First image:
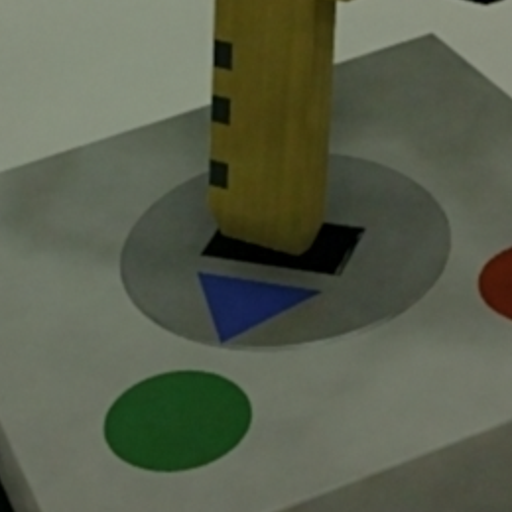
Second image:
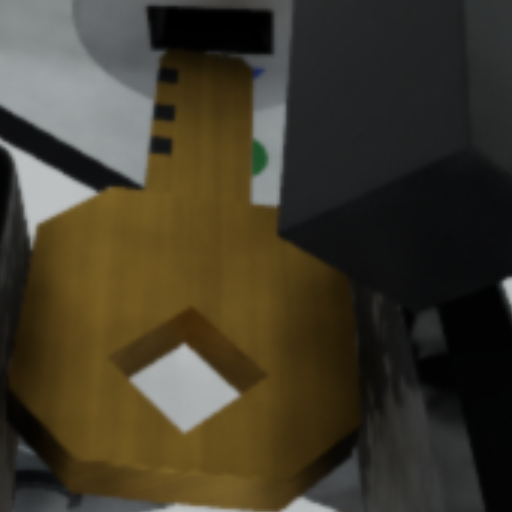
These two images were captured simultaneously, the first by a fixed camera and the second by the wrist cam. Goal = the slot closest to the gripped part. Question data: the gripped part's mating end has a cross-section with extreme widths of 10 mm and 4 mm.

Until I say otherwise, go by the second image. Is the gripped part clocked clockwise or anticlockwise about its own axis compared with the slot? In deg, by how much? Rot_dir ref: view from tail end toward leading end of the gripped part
Clockwise, 9.1°
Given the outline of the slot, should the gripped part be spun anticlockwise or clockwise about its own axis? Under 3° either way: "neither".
Anticlockwise
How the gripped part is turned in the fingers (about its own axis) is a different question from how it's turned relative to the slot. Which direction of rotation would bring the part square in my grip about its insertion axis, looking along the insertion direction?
Counterclockwise
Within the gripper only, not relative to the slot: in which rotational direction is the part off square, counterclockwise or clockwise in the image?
Clockwise
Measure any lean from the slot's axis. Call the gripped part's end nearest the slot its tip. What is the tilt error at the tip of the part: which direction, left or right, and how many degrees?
Left, 2.0°
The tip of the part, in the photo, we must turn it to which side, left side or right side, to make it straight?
right
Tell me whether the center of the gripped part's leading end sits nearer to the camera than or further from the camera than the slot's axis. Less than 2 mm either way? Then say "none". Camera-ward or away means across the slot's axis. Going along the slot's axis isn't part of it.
Further
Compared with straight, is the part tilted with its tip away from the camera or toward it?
It's tilted with its tip away from the camera.
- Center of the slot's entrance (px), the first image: (283, 241)
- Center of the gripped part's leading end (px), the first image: (264, 242)
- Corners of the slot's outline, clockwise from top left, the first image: (234, 214), (357, 231), (335, 270), (209, 252)
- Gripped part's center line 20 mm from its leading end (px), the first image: (273, 26)
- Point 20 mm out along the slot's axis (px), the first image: (257, 49)
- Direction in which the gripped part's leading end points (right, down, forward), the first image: [-0.02, 0.95, 0.32]
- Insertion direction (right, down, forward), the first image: [0.15, 0.86, 0.50]
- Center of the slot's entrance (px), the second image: (210, 30)
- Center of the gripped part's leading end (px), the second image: (205, 59)
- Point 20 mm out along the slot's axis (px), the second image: (191, 187)
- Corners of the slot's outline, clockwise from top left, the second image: (152, 9), (266, 14), (267, 51), (157, 46)
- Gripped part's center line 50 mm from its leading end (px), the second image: (180, 446)
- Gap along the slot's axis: 0.0018 m
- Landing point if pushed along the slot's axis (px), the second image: (207, 46)
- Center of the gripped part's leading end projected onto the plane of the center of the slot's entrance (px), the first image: (266, 258)
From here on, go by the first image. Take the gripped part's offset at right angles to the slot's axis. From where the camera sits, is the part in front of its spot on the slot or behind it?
in front
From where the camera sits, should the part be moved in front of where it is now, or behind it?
behind
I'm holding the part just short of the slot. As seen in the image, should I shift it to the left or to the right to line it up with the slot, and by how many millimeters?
To the right, 1.6 mm
